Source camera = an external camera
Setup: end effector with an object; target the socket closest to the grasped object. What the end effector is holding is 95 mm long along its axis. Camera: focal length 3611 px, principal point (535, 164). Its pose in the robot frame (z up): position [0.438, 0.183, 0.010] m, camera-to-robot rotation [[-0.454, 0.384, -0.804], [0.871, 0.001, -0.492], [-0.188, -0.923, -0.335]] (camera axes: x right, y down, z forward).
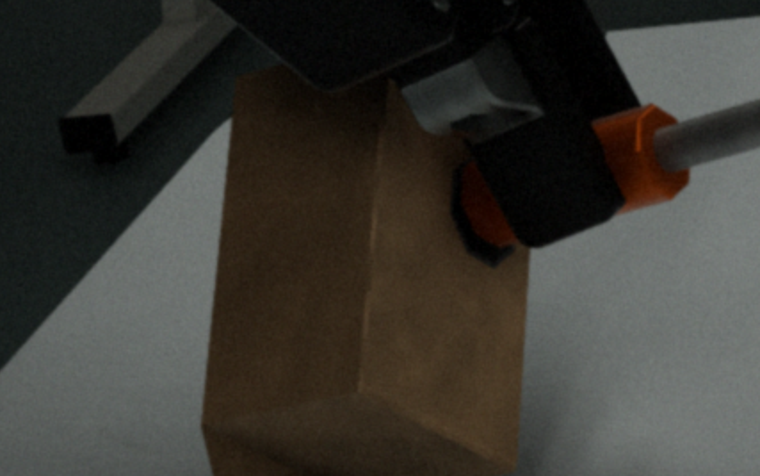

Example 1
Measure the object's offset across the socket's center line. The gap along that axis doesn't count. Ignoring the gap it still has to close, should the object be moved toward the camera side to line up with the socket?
No
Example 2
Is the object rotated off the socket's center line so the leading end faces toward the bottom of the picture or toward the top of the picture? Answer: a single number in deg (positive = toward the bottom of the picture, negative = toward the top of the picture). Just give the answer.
2
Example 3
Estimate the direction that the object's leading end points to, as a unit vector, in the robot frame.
[-0.01, -0.97, -0.25]
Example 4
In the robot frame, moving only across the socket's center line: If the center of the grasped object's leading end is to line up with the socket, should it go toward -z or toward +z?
-z
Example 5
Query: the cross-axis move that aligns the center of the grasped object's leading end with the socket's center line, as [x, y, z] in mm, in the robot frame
[-1.5, 0.4, -2.0]
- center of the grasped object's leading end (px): (485, 202)
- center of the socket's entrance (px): (483, 211)
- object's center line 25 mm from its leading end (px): (597, 170)
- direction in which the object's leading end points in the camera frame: [-0.79, 0.23, 0.57]
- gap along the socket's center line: 2.2 mm
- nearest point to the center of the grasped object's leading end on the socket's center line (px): (493, 209)
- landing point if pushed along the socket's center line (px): (475, 204)
